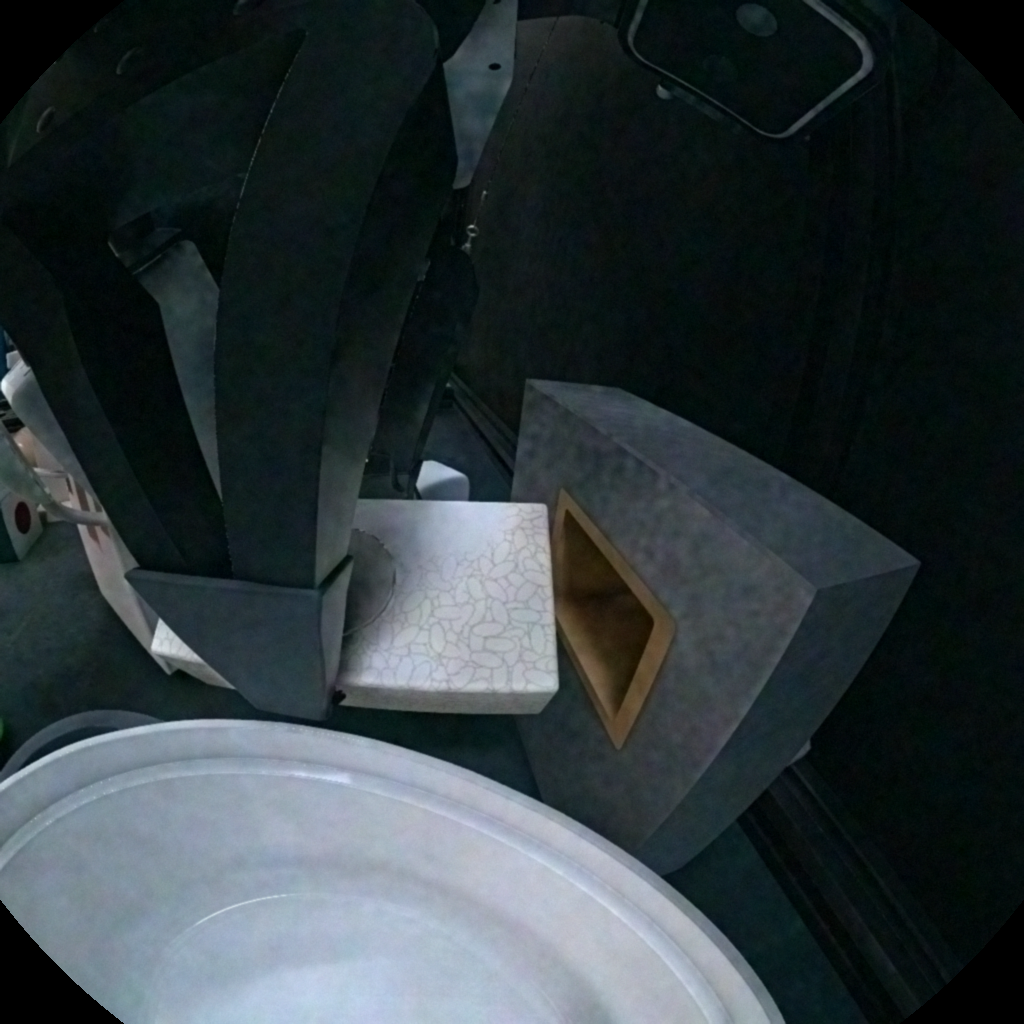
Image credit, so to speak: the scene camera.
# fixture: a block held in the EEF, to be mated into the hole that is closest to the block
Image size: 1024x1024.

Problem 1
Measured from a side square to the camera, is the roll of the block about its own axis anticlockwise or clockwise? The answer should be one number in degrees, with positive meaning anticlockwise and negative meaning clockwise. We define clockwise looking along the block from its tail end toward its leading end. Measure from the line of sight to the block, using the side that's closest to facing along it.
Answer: 22
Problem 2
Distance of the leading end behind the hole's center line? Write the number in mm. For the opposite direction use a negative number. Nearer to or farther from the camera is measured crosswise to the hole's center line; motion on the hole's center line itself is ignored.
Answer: 0.1
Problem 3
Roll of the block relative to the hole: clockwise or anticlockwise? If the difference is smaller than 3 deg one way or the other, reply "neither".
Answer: Clockwise
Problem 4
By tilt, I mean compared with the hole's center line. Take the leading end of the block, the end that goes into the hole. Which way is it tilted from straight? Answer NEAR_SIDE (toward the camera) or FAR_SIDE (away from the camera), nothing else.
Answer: NEAR_SIDE
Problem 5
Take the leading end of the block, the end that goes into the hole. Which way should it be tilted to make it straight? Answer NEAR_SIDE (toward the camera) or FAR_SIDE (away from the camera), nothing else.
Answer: FAR_SIDE
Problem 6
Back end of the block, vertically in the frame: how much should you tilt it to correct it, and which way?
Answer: 5°, down
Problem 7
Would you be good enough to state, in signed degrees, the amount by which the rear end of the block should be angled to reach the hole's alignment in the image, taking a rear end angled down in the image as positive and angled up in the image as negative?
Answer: +5°
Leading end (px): [545, 612]
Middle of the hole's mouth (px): [589, 608]
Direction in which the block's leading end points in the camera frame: [1.00, 0.03, 0.06]
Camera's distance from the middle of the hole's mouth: 8.2 cm
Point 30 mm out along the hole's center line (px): [422, 621]
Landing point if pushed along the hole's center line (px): [588, 608]
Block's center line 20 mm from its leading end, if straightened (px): [431, 619]
